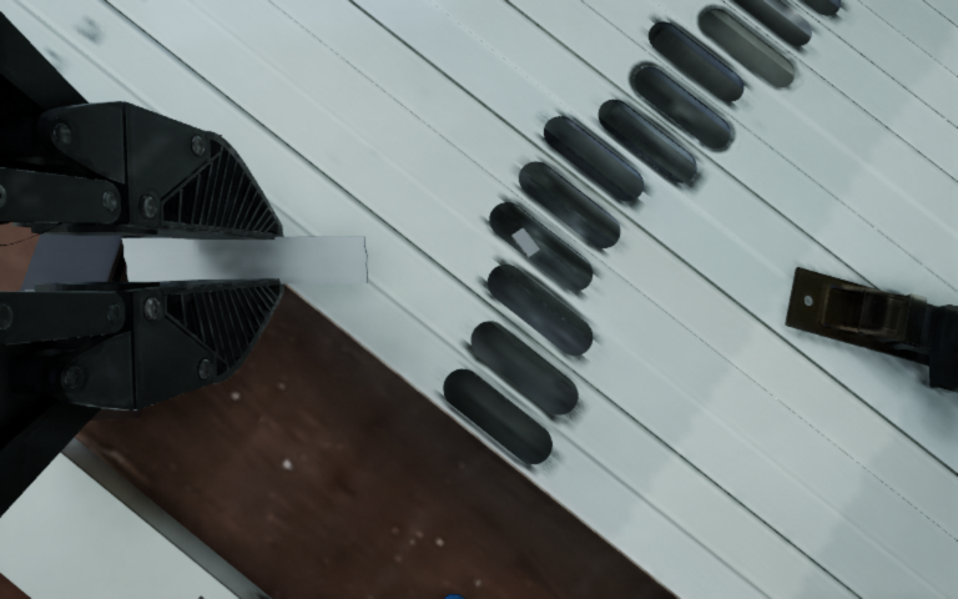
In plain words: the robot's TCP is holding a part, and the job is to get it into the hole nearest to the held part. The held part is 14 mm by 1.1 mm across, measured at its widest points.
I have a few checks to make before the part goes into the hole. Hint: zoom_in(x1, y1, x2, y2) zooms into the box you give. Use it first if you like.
zoom_in(30, 160, 290, 420)
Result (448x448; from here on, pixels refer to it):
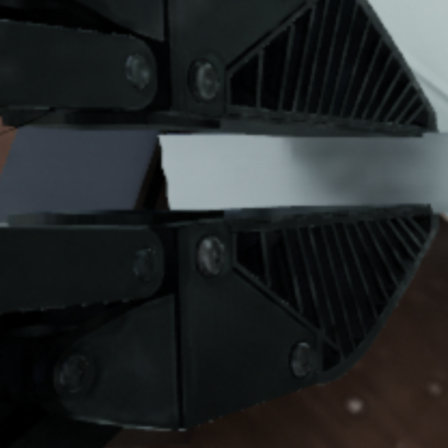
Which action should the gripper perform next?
Tilt the part's tail end 12.3 deg down in the image and 10.2 deg away from the camera, pivoting on its leading end. Roll it 25.3 deg clockwise, as seen from its tail end. Shift the part 1.3 mm up in the image and 9.1 mm away from the camera. Then push it straight in.
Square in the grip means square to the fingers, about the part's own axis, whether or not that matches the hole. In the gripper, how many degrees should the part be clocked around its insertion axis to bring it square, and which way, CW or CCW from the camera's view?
11.2° CW
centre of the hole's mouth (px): (162, 165)
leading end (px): (165, 173)
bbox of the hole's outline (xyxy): [142, 118, 182, 212]
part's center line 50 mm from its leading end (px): (437, 172)
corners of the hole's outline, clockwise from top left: (172, 118), (182, 124), (153, 212), (142, 207)
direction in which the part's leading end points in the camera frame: [-0.99, 0.00, 0.10]
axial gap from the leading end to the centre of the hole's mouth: 5.2 mm
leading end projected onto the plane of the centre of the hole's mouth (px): (135, 166)
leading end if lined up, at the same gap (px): (191, 171)
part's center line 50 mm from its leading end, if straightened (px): (444, 237)
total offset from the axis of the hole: 9.2 mm
